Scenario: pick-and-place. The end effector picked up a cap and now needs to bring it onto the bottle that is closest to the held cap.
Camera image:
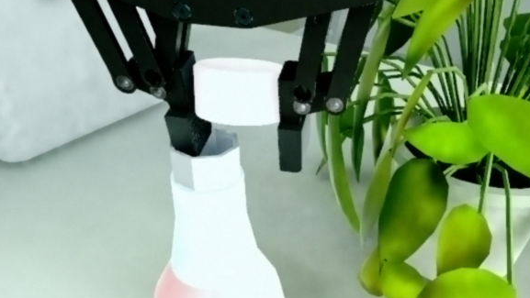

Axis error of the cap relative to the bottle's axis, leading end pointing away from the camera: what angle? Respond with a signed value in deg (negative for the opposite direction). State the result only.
-10

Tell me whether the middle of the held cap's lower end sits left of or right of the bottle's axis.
Right

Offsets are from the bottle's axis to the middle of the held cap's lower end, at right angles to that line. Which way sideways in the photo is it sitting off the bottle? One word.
right

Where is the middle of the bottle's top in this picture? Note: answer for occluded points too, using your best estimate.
x=204, y=141

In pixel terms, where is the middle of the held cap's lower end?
x=241, y=113

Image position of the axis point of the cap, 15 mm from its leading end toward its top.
x=241, y=67

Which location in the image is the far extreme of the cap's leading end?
x=239, y=102

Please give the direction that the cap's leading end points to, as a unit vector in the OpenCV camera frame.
[-0.08, 0.91, 0.41]

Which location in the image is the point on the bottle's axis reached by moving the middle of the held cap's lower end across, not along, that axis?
x=201, y=111

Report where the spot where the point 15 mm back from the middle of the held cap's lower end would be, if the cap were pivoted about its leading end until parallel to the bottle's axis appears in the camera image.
x=239, y=70

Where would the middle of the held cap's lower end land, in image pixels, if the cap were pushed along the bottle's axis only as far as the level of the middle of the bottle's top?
x=242, y=143
